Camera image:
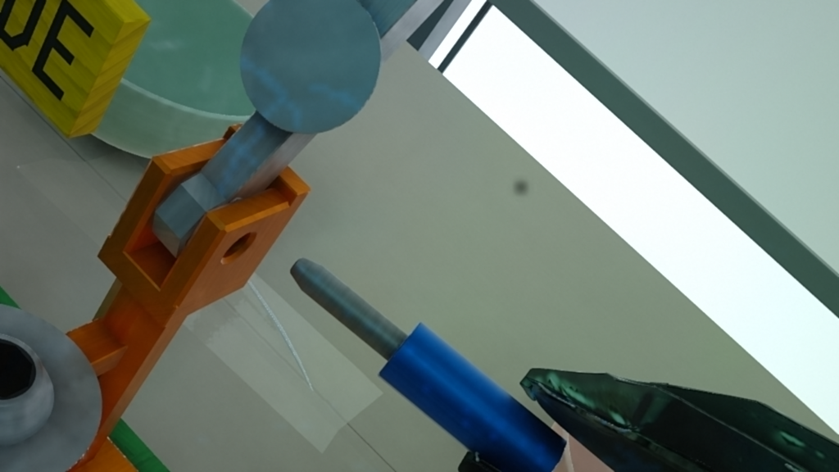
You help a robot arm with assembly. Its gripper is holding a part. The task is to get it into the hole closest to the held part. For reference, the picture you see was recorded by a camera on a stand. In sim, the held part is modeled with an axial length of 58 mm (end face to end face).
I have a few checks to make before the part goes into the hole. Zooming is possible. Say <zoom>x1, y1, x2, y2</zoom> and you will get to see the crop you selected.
<zoom>170, 90, 470, 390</zoom>
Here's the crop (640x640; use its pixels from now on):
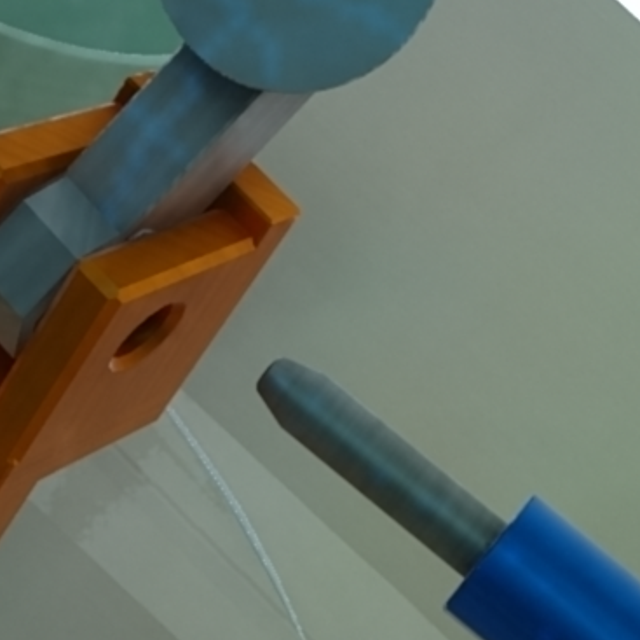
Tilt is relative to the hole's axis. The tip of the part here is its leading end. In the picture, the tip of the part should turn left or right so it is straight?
right
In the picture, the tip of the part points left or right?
left
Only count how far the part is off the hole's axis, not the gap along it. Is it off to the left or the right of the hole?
right
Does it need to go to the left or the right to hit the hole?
left
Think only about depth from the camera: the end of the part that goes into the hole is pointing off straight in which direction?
Toward the camera
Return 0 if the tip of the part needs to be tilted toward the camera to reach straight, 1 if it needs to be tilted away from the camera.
1
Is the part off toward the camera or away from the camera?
away from the camera
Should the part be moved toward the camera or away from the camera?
toward the camera
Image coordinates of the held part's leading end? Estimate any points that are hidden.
(267, 371)
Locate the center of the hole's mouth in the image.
(147, 335)
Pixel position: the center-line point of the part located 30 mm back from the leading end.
(537, 593)
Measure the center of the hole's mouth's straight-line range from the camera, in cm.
15.1 cm
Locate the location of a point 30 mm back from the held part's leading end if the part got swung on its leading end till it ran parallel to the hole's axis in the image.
(510, 624)
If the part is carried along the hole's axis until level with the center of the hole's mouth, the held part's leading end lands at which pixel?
(206, 308)
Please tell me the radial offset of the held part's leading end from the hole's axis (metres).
0.008 m
